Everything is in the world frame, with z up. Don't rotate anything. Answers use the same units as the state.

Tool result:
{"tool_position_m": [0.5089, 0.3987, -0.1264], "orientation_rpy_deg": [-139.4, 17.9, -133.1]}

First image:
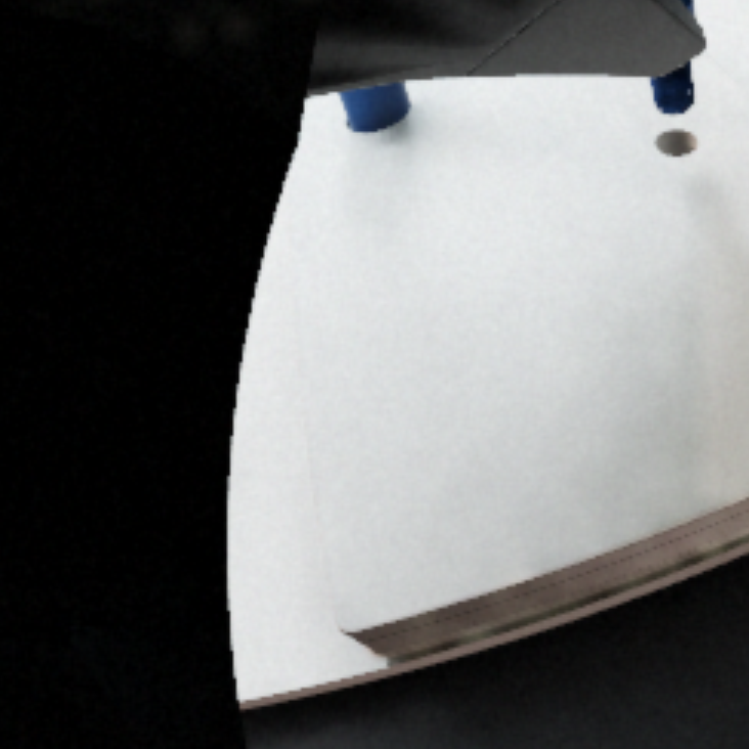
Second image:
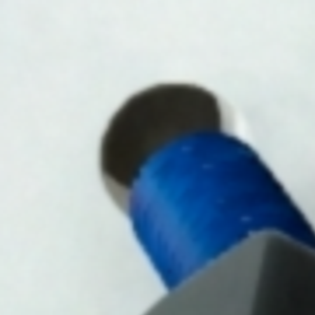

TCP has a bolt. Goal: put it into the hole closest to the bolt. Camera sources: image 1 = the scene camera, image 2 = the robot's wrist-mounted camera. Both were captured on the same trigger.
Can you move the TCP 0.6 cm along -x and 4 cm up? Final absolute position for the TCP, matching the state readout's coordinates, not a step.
[0.5029, 0.3987, -0.0864]
